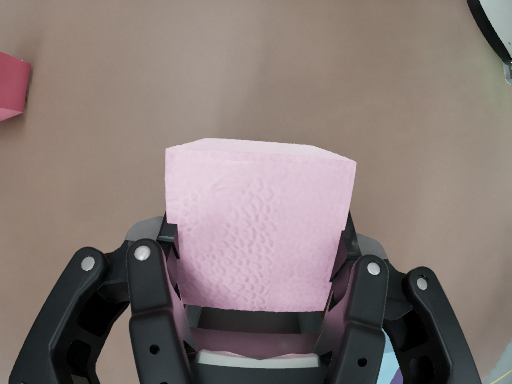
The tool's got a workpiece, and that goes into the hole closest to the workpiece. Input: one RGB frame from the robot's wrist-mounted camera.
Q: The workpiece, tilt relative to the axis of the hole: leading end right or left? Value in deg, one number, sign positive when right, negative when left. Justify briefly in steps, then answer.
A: Leading end at [250, 269]
50 mm back along its center line: [257, 169]
If it were straight, that would be at [260, 170]
The difference has a component of 2.7 px left
At about 2.36 px/mm, that's 2.7 / 2.36 = 1.1 mm
Its tail end leans asin(1.1 / 50) = 1° that way, so its leading end points right
Answer: +1
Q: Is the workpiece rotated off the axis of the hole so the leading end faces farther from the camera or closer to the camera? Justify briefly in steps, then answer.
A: If it were straight, the workpiece would be seen about 54° from end-on
It's seen about 56° from end-on
Its tail end leans 56 - 54 = 2° farther from the camera, so its leading end points closer to the camera
Answer: Closer
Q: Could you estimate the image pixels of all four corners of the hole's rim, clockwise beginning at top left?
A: [205, 248], [303, 256], [326, 333], [179, 324]
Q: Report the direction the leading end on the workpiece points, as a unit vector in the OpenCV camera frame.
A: [-0.07, 0.96, 0.26]
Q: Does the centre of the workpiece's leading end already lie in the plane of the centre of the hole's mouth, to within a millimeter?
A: No
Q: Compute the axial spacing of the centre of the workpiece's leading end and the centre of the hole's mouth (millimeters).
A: 9.3
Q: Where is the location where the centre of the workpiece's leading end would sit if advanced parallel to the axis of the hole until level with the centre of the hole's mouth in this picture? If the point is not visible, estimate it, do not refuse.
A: [249, 283]
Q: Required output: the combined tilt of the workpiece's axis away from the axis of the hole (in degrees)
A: 3
